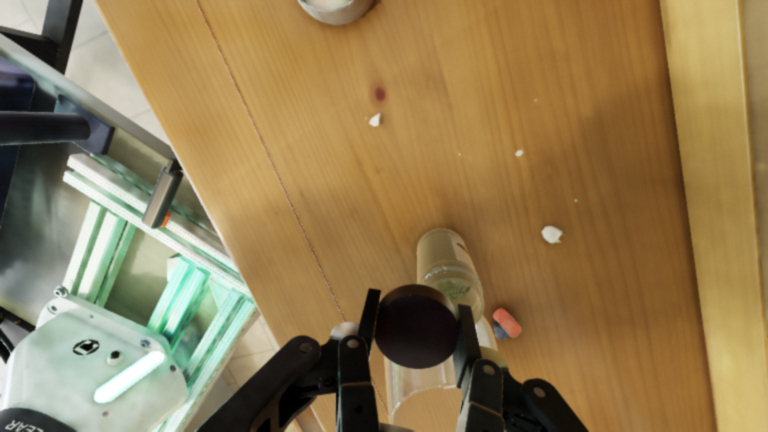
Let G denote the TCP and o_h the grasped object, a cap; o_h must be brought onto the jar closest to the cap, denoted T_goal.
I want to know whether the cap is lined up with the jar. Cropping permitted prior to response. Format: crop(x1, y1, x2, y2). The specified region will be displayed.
crop(290, 200, 510, 420)
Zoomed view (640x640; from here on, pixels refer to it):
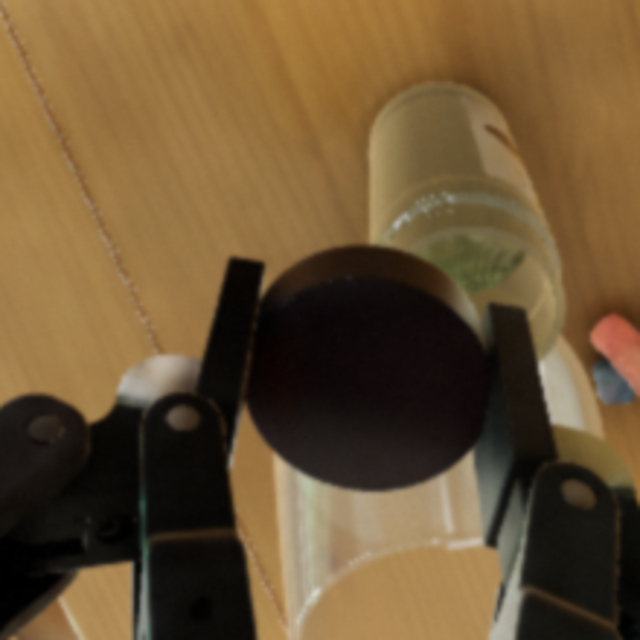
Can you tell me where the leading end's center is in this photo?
x=365, y=349
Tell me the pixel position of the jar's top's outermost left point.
x=376, y=313
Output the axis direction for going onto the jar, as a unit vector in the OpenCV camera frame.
[0.11, -0.29, 0.95]
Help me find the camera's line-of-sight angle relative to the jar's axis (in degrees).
33.9 degrees
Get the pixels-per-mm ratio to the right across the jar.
4.9
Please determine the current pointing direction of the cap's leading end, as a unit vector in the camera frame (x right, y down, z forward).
[0.10, -0.27, 0.96]
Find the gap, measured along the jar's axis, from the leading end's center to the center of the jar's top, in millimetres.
19.0 mm
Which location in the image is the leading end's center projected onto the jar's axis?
x=481, y=368
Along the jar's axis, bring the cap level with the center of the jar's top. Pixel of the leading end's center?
x=366, y=292
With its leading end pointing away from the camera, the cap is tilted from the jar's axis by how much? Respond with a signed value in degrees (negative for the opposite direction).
0.9
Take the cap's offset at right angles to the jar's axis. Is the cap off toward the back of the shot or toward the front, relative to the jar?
Toward the front
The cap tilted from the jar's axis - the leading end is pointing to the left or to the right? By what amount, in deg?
Left, 0.3 degrees
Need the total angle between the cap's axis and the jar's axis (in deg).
1.0 degrees
